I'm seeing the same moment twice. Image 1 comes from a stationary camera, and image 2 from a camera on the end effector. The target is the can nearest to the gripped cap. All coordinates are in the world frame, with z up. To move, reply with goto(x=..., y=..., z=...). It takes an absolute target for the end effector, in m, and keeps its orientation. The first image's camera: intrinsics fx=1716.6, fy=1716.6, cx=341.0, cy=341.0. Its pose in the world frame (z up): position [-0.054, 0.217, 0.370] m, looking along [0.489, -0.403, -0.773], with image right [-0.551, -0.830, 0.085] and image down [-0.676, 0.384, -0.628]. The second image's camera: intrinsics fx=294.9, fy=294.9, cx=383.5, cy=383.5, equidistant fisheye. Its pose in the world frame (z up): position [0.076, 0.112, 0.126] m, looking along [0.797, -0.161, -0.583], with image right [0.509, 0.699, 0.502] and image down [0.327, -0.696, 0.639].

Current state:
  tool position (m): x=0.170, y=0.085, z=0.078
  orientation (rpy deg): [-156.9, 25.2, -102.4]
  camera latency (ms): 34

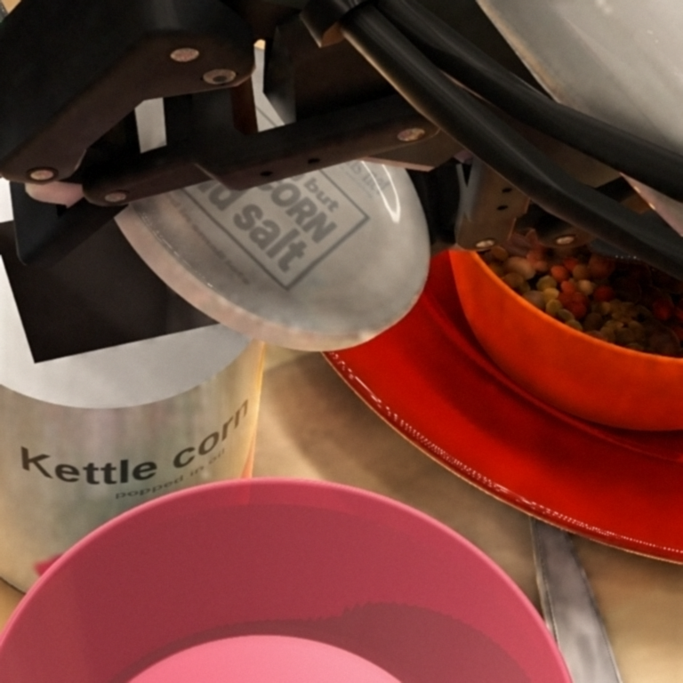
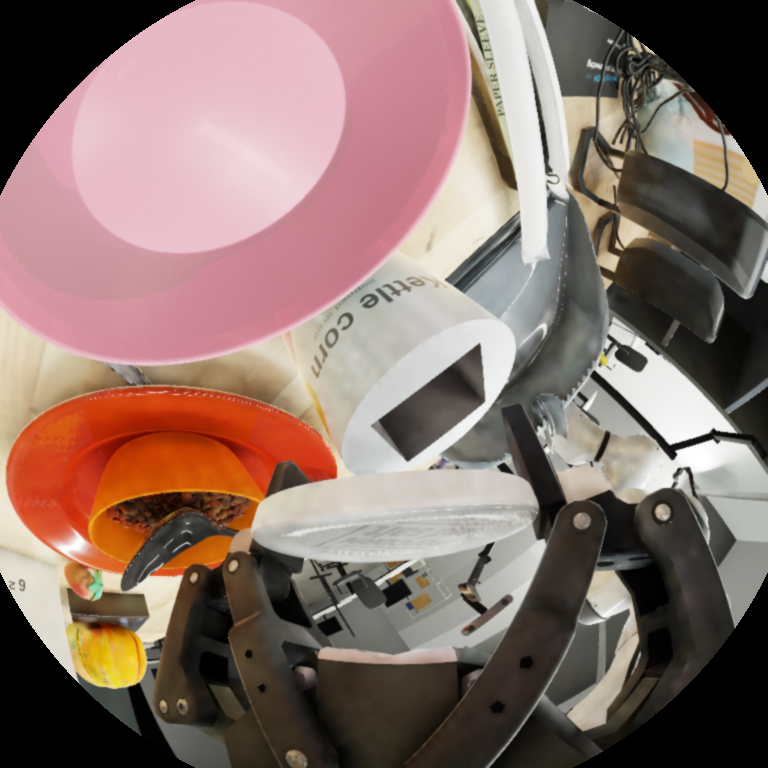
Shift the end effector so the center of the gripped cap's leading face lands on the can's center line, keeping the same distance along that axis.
goto(x=0.187, y=0.113, z=0.078)
